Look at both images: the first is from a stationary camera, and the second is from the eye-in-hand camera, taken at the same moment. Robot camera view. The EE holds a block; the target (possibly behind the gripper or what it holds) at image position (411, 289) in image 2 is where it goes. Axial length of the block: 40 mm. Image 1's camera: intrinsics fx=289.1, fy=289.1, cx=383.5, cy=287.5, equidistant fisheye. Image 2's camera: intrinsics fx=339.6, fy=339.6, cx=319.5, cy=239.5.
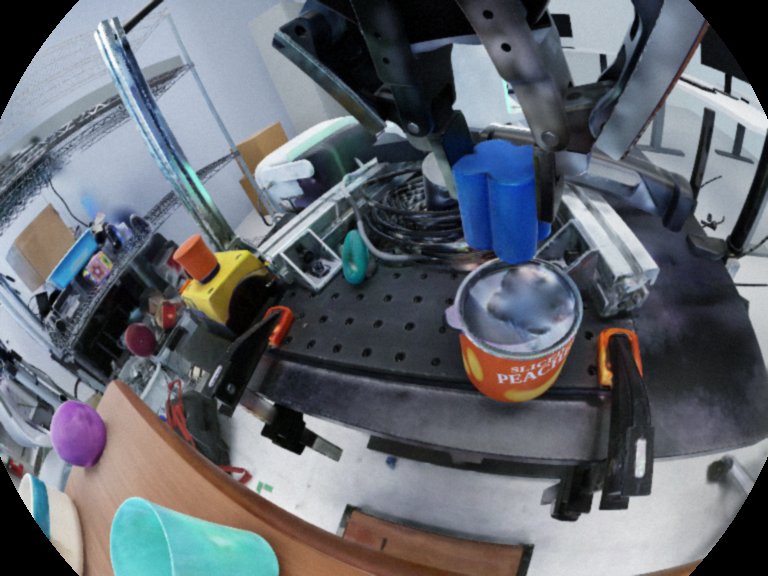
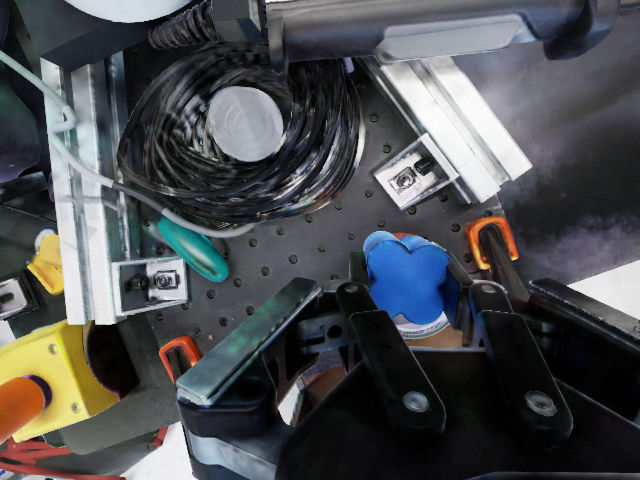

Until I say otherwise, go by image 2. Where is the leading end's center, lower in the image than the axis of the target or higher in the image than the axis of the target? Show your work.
Leading end at [393, 265], target at [411, 289]
Gap along the axis ≈ 22.6 mm
Pushed straight in, it lands at [389, 259]
Its miss has a component of 29.9 px toward the top of the picture
Scale that way ≈ 1.57 px/mm
Offset = 29.9 / 1.57 = 19.0 mm
Final answer: higher
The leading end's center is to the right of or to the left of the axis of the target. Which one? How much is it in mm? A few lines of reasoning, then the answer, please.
Leading end at [393, 265], target at [411, 289]
Gap along the axis ≈ 22.6 mm
Pushed straight in, it lands at [389, 259]
Its miss has a component of 23.3 px left
Scale that way ≈ 1.62 px/mm
Offset = 23.3 / 1.62 = 14.4 mm
Final answer: left, 14.4 mm
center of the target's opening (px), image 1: [519, 300]
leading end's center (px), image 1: [508, 232]
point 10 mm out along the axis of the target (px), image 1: [520, 286]
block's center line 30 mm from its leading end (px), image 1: [505, 178]
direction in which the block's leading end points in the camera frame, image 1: [0.31, 0.64, 0.70]
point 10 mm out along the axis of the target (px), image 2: [414, 293]
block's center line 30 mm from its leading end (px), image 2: [402, 278]
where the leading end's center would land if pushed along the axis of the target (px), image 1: [508, 266]
